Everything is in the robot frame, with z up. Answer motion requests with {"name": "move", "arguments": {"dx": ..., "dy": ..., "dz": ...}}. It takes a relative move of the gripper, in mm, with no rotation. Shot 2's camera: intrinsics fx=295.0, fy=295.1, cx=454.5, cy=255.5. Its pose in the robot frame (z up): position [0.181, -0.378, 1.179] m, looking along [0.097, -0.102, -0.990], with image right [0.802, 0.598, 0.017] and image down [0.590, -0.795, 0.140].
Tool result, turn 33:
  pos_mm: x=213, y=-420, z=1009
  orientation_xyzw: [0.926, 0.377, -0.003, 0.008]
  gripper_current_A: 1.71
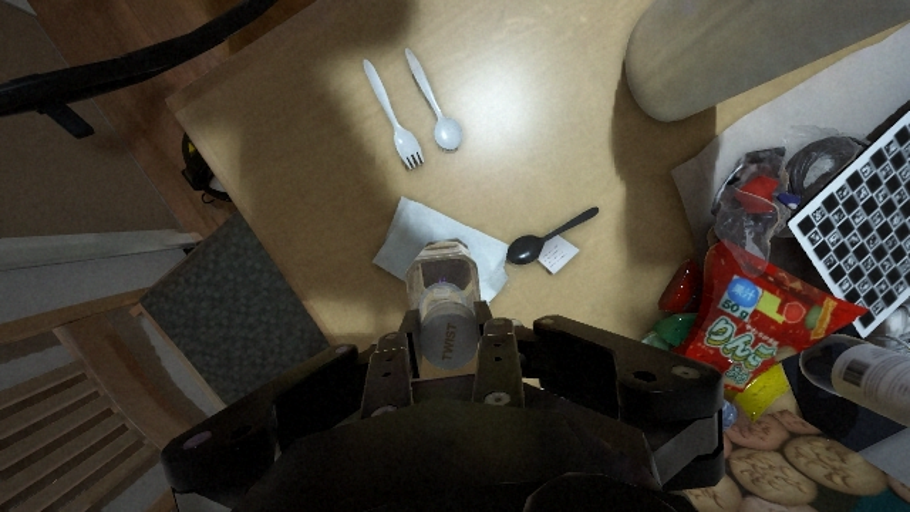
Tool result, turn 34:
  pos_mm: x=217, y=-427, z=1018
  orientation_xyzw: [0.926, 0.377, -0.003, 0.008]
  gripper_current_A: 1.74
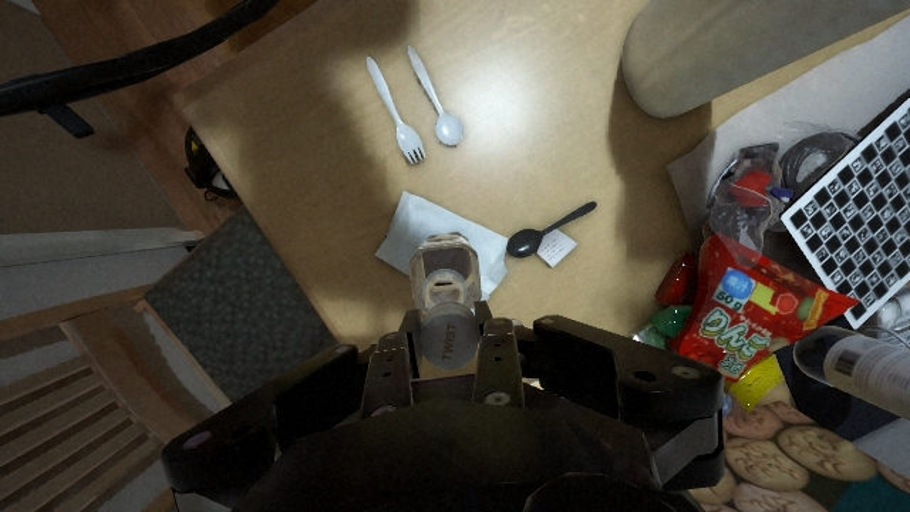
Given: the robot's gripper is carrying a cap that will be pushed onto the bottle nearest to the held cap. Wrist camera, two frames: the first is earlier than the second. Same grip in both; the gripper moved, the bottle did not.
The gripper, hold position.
{"name": "move", "arguments": {"dx": 0, "dy": 0, "dz": 0}}

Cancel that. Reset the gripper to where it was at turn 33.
{"name": "move", "arguments": {"dx": -4, "dy": 7, "dz": -9}}
